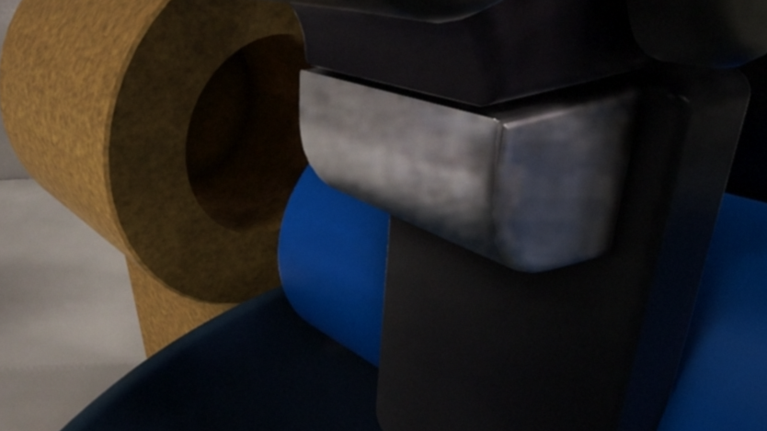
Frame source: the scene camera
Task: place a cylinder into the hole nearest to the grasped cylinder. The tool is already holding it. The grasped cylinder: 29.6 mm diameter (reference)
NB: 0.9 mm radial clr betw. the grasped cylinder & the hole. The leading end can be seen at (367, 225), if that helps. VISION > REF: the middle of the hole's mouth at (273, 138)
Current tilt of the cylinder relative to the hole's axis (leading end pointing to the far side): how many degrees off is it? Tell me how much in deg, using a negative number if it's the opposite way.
1

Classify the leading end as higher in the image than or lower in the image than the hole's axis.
Lower

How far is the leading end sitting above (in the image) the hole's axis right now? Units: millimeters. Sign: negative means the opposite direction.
-5.9

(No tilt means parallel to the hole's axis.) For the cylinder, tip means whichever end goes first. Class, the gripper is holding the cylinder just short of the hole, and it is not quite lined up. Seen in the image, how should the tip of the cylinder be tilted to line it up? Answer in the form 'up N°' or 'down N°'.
up 2°

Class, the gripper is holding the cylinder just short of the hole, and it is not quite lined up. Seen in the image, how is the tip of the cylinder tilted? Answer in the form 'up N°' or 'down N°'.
down 2°

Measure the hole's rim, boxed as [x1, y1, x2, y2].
[185, 33, 351, 233]

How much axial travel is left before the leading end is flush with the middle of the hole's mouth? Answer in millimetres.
24.8 mm

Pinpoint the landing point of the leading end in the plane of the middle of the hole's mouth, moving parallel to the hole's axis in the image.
(257, 173)

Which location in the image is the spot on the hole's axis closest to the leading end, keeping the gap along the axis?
(387, 184)
